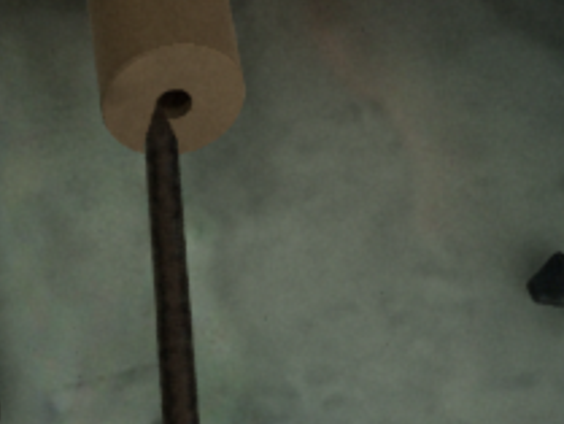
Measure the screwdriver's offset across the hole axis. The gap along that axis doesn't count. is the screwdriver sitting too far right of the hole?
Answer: no
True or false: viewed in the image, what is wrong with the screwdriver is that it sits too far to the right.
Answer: False
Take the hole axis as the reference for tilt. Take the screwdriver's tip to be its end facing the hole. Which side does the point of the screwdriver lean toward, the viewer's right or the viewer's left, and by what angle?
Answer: The viewer's right, 3°
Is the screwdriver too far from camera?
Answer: No
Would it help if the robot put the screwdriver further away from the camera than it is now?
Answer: Yes
